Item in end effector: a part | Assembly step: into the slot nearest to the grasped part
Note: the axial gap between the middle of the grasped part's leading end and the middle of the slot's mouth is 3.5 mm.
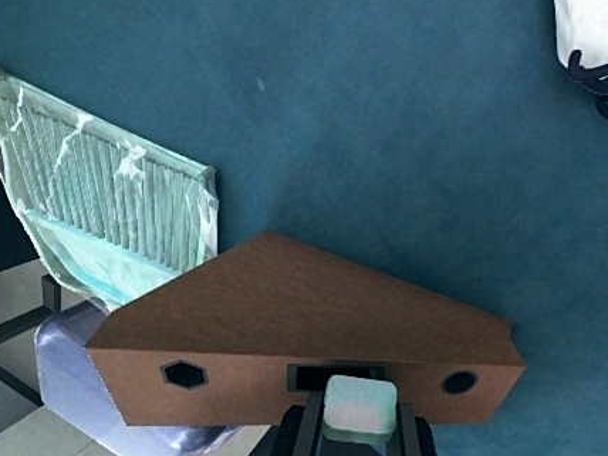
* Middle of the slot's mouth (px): [336, 379]
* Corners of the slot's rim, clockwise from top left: [296, 366], [377, 369], [371, 391], [295, 389]
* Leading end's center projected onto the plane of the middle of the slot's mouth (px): [360, 378]
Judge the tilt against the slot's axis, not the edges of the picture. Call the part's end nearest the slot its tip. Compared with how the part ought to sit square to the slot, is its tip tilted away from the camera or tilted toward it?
Toward it
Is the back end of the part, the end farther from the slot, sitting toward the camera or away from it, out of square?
Away from it
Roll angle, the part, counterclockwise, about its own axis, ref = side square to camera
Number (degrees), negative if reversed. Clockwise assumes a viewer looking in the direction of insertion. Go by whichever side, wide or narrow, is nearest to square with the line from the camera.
-6
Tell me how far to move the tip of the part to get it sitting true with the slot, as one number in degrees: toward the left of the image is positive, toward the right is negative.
8°
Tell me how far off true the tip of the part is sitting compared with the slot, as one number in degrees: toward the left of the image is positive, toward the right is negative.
-8°
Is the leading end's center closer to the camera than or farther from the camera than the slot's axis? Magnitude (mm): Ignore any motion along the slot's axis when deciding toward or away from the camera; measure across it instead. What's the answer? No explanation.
Farther, 0.5 mm
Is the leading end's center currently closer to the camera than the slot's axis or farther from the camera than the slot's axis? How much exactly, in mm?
Farther, 0.5 mm
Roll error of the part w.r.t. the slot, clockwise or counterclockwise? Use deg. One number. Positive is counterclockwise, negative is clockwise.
-1
